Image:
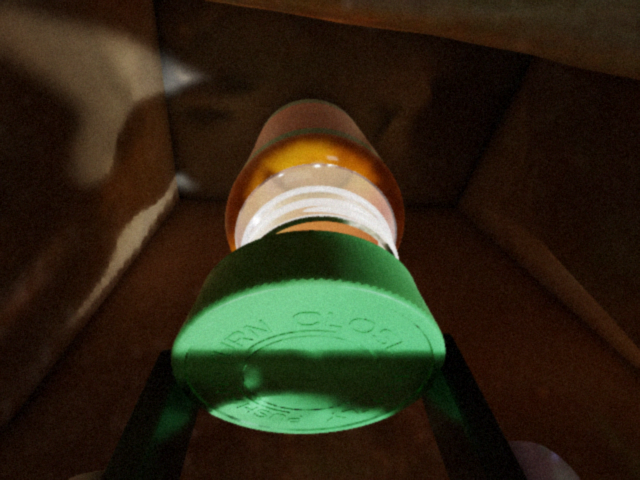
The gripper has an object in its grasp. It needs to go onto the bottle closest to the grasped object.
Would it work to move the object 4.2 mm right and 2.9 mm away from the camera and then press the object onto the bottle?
Yes. It's already straight, so go ahead.

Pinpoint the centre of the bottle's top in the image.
(320, 287)

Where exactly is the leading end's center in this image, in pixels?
(310, 320)

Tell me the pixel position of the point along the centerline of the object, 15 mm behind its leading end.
(311, 364)

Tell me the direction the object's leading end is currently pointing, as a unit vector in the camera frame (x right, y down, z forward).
[-0.04, -0.57, 0.82]

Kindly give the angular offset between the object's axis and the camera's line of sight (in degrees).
51°

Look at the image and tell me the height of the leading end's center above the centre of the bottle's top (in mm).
17.6 mm

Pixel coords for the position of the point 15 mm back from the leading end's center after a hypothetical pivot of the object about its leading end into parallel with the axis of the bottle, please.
(311, 364)

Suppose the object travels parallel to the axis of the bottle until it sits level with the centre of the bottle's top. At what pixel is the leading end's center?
(309, 282)
